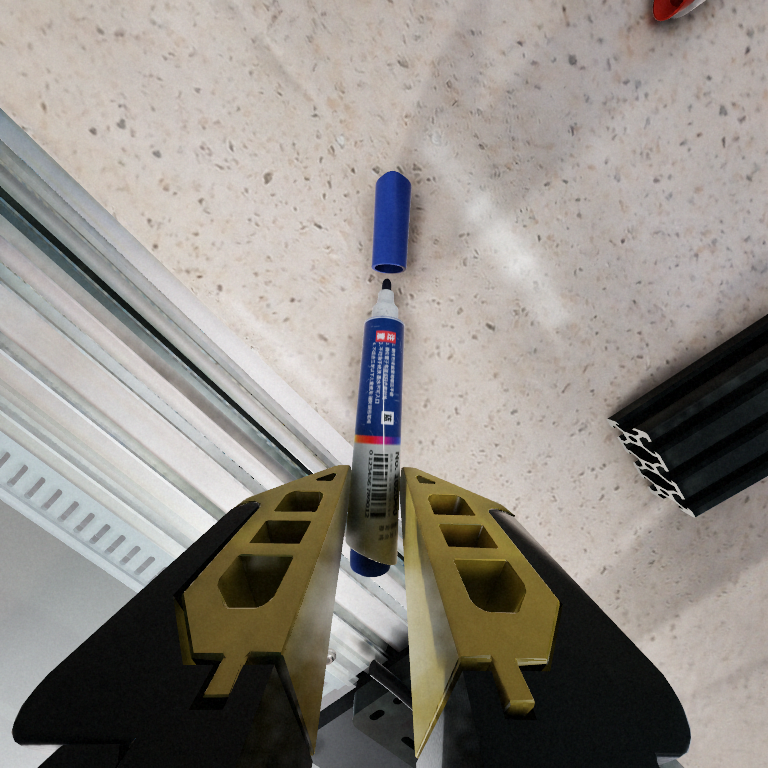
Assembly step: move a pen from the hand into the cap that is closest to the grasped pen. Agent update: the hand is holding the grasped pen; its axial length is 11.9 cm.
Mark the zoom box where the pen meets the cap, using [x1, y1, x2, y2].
[350, 240, 470, 360]
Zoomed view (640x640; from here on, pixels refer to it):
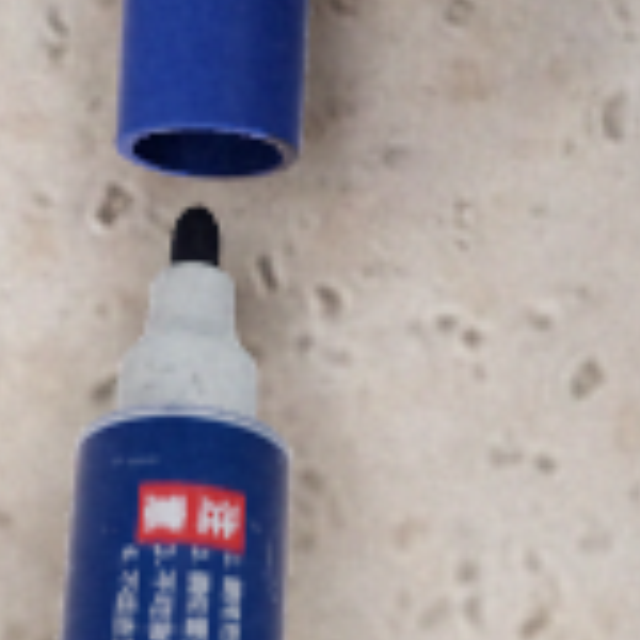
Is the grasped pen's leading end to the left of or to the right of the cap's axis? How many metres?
0.0006 m left
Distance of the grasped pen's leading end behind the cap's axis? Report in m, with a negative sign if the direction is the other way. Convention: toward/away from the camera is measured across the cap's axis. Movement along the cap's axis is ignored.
+0.0064
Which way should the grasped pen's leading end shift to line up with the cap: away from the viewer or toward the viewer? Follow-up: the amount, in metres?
0.0064 m toward
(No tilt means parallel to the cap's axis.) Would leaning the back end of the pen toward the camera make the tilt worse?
Yes
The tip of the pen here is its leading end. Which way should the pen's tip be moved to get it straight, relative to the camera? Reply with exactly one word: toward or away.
toward
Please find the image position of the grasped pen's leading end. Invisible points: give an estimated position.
(197, 208)
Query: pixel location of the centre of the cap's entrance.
(207, 154)
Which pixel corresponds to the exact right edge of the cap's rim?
(282, 159)
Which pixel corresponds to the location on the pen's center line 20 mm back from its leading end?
(185, 415)
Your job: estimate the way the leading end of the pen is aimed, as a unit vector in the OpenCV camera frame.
[0.05, -0.98, 0.20]
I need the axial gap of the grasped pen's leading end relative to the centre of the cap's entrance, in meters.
0.0027
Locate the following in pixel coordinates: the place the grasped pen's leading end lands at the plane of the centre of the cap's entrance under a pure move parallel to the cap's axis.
(199, 176)
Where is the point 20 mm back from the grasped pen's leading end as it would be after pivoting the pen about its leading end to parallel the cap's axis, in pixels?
(185, 440)
